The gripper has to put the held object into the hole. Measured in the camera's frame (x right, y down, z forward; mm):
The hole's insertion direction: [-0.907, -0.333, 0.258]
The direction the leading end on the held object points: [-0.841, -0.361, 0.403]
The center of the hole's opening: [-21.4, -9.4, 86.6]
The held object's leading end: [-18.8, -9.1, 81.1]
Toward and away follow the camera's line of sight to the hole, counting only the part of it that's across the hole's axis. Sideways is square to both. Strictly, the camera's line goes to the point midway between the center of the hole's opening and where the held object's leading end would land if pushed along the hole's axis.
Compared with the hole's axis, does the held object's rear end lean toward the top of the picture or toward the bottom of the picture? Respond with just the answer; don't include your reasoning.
down

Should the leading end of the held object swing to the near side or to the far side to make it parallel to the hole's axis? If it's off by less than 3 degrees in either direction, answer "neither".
near side

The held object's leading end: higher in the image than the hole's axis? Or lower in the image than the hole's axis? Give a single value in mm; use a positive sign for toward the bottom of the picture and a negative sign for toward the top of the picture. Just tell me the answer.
-1

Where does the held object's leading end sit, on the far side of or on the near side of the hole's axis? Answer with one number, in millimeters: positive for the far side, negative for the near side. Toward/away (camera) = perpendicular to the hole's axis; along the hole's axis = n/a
-5
